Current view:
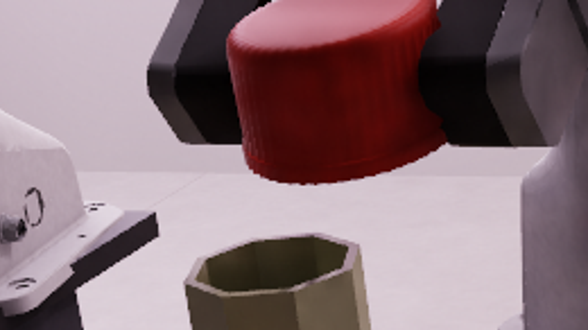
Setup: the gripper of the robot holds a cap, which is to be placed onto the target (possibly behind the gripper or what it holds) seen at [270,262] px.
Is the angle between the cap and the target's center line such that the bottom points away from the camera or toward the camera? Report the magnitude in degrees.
6 degrees away
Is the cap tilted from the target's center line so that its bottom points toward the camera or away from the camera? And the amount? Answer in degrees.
6 degrees away
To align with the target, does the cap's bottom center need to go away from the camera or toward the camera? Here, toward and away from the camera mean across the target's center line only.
Toward
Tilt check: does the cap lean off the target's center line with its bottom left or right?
Right
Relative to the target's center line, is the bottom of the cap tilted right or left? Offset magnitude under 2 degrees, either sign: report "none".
Right
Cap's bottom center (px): (352, 138)
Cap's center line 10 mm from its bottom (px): (339, 73)
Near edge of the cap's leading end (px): (361, 180)
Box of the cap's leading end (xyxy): [245, 94, 463, 186]
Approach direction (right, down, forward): [0.19, 0.92, 0.34]
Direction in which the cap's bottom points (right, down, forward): [0.26, 0.87, 0.43]
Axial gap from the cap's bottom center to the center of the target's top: 13.4 mm
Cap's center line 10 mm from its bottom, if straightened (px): (343, 70)
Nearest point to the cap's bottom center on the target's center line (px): (257, 172)
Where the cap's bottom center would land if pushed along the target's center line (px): (363, 226)
